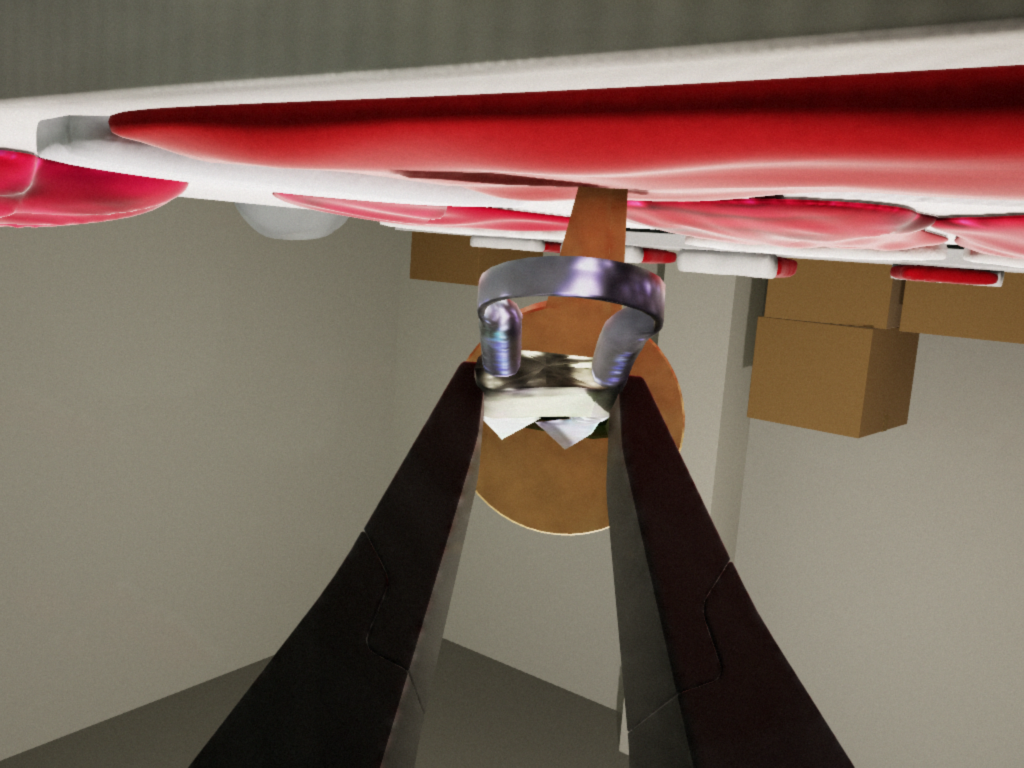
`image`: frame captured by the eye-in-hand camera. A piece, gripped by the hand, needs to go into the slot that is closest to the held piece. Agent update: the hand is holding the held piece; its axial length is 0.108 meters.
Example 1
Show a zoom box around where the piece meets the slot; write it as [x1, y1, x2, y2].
[370, 300, 700, 630]
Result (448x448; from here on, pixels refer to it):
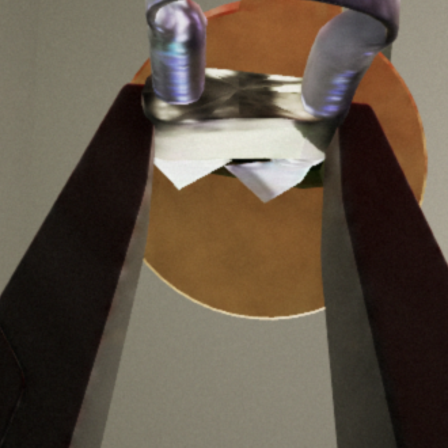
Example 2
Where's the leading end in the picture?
x=222, y=196
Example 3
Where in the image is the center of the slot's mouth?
x=266, y=166
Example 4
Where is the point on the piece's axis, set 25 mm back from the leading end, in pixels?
x=228, y=167
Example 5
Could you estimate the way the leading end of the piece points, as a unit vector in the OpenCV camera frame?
[-0.02, 0.23, 0.97]
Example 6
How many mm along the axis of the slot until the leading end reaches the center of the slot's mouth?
Can't tell exactly when looking along the axis: probably 14 to 37 mm. A side view would help.
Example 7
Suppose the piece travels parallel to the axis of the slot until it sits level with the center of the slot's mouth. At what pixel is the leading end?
x=225, y=172
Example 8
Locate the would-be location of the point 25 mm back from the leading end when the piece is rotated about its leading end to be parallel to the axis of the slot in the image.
x=216, y=233
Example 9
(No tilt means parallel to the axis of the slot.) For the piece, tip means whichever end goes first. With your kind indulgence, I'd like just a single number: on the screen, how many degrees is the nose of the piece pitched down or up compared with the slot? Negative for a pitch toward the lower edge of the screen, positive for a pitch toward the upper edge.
-22°
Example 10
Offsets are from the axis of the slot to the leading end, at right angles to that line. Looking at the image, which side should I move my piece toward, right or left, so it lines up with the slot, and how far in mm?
Right, 7.2 mm
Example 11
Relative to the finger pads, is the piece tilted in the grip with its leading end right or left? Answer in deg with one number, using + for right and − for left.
0
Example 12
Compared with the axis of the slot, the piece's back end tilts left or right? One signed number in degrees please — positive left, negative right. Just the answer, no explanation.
-4
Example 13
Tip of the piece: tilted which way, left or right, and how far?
4° to the left
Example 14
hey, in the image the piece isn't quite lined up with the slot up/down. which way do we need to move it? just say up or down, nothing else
up
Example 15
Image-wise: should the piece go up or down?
Up
